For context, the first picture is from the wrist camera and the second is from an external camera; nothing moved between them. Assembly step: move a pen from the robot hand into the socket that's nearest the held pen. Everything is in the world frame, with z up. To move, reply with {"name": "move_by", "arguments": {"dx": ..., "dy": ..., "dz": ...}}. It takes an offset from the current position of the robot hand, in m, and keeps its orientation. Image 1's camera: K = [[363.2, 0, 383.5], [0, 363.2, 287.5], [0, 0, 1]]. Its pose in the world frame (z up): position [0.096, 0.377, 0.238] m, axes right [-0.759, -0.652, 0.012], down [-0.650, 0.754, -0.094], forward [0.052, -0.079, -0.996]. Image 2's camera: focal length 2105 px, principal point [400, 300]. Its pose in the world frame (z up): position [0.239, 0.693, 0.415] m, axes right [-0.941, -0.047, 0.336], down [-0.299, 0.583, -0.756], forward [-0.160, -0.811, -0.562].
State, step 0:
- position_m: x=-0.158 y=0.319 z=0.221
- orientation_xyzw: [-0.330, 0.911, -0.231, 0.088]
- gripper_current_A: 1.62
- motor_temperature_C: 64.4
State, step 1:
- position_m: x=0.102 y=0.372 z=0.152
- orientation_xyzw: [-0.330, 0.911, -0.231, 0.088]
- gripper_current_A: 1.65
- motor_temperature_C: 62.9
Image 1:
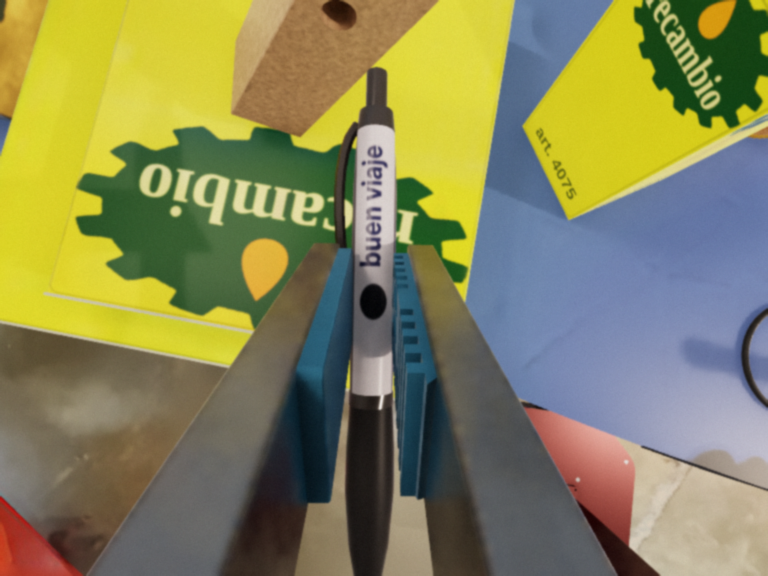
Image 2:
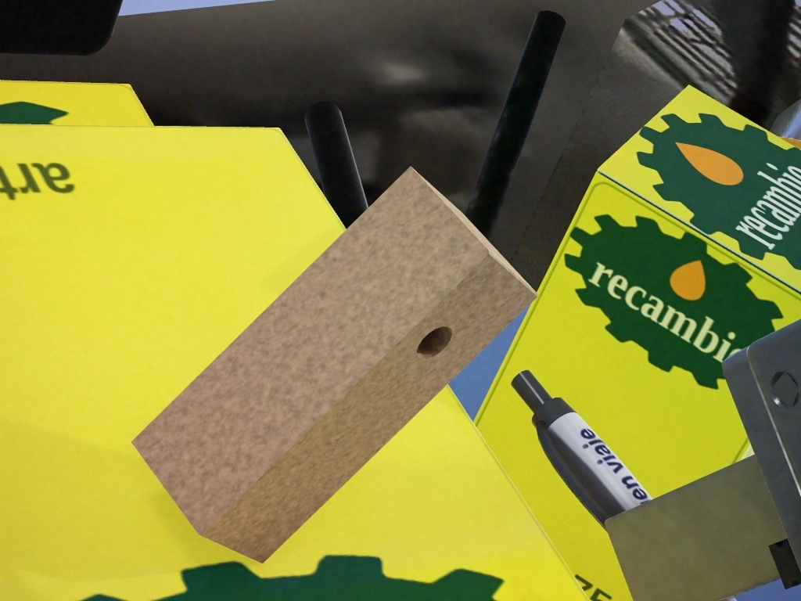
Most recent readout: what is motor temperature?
62.9 C
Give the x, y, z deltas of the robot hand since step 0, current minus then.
x=0.260 y=0.053 z=-0.069
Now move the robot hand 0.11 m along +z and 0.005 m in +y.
{"name": "move_by", "arguments": {"dx": 0.000, "dy": 0.005, "dz": 0.110}}
